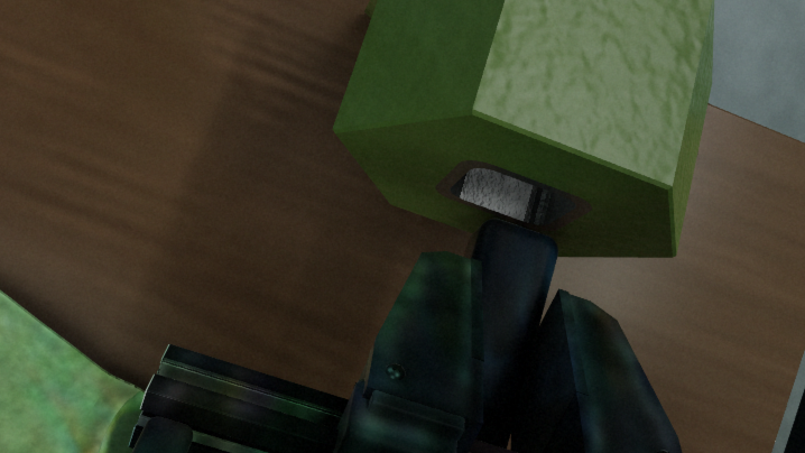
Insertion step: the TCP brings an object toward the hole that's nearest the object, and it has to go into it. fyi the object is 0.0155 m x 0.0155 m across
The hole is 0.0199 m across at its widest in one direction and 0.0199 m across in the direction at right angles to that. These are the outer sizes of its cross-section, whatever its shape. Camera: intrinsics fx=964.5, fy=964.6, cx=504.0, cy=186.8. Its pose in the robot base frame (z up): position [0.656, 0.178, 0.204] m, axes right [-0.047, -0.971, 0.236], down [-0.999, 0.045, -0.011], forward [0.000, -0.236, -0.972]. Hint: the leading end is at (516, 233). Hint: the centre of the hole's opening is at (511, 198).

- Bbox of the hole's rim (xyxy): [444, 164, 582, 228]
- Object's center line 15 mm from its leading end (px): (494, 308)
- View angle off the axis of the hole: 71°
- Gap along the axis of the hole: 2 mm
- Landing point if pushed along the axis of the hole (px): (518, 222)
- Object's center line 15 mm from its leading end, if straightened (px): (495, 308)
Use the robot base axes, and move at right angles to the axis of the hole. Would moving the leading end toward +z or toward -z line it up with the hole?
+z
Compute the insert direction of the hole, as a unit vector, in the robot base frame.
[0.89, -0.37, -0.26]
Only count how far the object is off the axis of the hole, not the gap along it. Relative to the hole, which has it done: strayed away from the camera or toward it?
away
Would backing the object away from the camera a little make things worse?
Yes
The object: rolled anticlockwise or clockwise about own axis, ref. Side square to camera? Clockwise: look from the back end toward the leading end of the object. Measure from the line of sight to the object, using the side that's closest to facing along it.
Clockwise
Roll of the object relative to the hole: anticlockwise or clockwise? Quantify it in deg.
Anticlockwise, 4°
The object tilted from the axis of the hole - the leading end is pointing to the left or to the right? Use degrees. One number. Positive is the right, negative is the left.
+1
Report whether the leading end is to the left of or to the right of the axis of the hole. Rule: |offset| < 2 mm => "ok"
Right
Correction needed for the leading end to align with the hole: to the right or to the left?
Left
